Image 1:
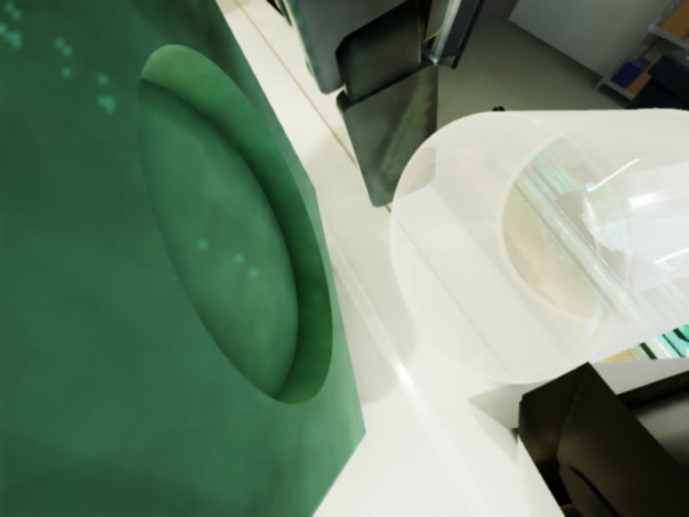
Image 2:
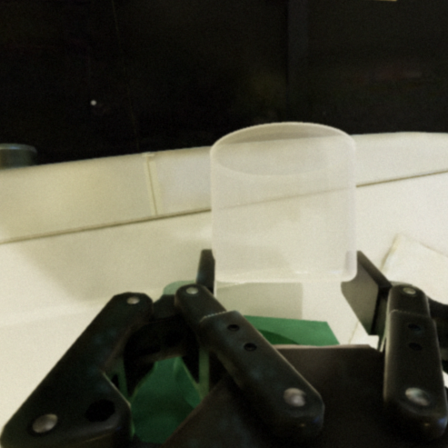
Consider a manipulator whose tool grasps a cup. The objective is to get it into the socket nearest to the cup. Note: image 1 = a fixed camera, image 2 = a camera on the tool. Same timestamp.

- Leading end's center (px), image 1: x=446, y=255
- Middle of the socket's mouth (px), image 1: x=282, y=233
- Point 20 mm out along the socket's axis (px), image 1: x=369, y=205
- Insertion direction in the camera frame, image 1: [-0.95, 0.29, 0.12]
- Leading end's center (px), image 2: x=283, y=281
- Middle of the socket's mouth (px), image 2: x=253, y=370
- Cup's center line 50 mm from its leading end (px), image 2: x=281, y=170
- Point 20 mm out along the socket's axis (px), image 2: x=260, y=329
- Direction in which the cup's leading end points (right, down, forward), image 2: [0.00, 0.99, -0.10]
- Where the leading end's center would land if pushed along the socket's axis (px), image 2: x=270, y=349
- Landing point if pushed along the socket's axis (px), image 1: x=314, y=293
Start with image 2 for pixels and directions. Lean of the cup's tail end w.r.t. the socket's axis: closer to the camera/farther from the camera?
Farther
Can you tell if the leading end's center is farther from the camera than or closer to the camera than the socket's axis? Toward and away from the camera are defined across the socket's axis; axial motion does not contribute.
Farther
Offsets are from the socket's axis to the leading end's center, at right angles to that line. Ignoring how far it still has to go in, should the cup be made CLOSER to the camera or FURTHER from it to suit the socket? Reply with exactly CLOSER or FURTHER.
CLOSER
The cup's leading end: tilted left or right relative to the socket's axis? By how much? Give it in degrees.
Right, 11 degrees
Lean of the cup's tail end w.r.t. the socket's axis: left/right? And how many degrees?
Left, 11 degrees
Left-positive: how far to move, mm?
5.5 mm
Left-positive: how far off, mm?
-5.5 mm
